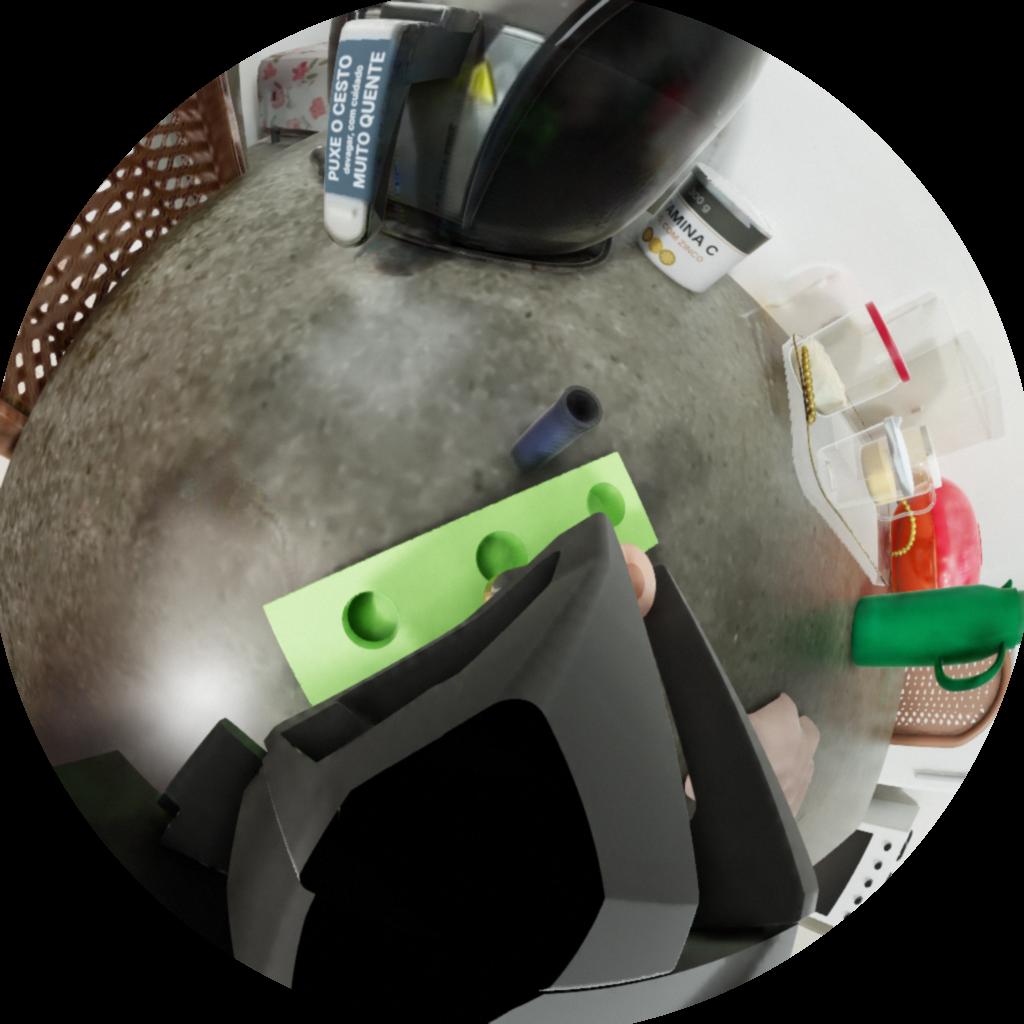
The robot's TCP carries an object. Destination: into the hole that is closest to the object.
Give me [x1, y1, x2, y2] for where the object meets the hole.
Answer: [360, 490, 580, 710]
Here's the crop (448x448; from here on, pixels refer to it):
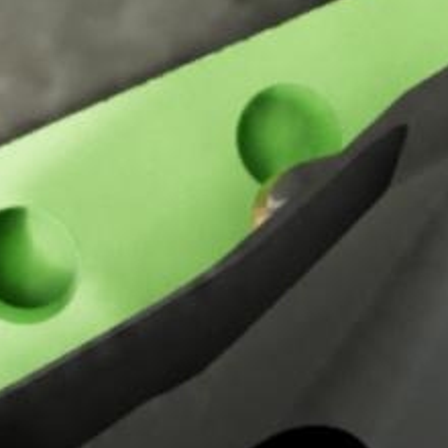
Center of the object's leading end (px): (296, 219)
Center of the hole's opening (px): (290, 138)
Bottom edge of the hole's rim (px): (294, 193)
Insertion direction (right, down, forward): [-0.33, 0.19, 0.92]
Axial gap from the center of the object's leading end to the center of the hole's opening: 8 mm
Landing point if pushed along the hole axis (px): (281, 217)
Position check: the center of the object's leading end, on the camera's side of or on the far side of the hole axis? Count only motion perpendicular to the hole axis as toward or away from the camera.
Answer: Camera's side
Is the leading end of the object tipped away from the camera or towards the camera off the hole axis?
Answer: Towards
